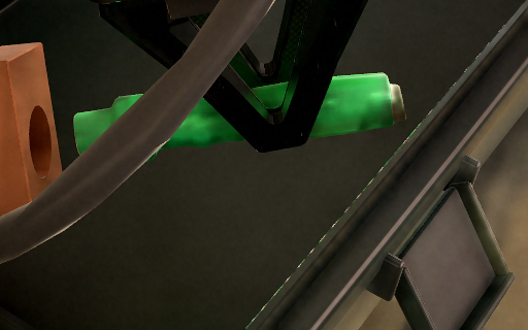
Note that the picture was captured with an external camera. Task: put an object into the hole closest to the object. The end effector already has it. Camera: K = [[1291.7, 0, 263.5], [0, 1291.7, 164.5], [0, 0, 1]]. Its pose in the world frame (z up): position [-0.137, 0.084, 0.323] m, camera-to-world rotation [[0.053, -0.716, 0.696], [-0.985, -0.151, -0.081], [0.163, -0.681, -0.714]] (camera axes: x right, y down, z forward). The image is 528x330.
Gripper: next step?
Swing the object's tail end 2 degrees toward the bottom of the picture and 10 degrees to the near side, pivoting on its leading end. Shift the object 0.9 mm toward the bottom of the picture. Then guide it straight in.
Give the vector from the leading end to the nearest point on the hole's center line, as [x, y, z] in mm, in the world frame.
[-0.6, -0.2, -0.7]
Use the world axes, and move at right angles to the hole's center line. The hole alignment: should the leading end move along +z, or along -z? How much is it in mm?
0.7 mm -z
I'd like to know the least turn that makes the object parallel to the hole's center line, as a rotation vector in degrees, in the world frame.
[-5, -3, -8]
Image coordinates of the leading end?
(77, 135)
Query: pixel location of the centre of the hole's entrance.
(40, 141)
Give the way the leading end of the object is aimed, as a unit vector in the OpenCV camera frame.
[-0.99, 0.13, -0.01]
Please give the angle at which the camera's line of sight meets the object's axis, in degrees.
83
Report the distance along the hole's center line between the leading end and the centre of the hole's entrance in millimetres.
10.8 mm
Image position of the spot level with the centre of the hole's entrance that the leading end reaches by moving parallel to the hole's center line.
(40, 138)
